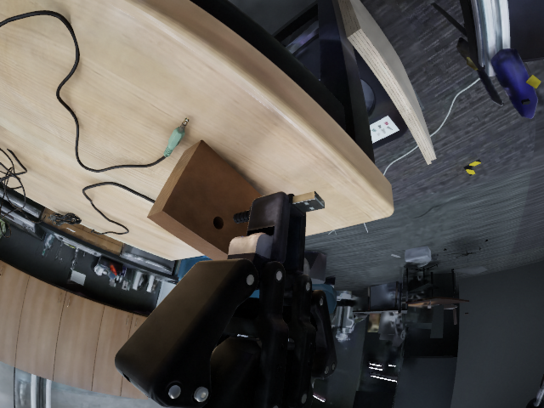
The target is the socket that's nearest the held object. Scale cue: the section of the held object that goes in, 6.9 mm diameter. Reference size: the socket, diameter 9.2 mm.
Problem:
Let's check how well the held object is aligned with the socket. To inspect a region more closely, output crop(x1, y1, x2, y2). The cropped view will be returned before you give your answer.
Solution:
crop(180, 190, 280, 290)
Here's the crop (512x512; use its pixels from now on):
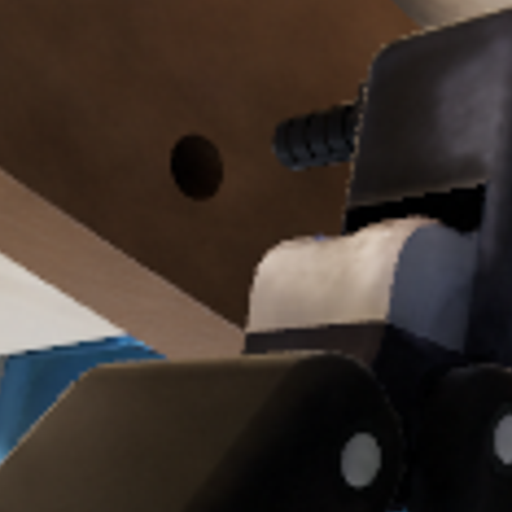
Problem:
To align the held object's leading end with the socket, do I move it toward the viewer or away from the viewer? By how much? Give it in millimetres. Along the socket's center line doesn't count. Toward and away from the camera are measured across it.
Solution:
away, 3.0 mm
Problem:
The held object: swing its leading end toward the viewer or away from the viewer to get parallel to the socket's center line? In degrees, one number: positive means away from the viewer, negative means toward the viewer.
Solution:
4
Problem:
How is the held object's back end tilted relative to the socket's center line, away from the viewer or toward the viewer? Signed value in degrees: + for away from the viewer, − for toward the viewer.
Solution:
4
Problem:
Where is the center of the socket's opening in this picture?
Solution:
(197, 167)
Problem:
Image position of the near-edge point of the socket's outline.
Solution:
(171, 172)
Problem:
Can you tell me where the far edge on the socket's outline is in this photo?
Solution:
(222, 161)
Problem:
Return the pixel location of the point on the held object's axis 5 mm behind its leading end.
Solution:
(318, 138)
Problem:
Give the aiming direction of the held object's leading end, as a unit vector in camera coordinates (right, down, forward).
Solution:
[-0.82, 0.20, 0.54]
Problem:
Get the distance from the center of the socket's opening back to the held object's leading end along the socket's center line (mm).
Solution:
21.5 mm
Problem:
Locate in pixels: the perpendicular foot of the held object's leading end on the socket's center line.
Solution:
(305, 143)
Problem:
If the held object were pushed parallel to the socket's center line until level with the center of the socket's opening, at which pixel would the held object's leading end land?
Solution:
(180, 169)
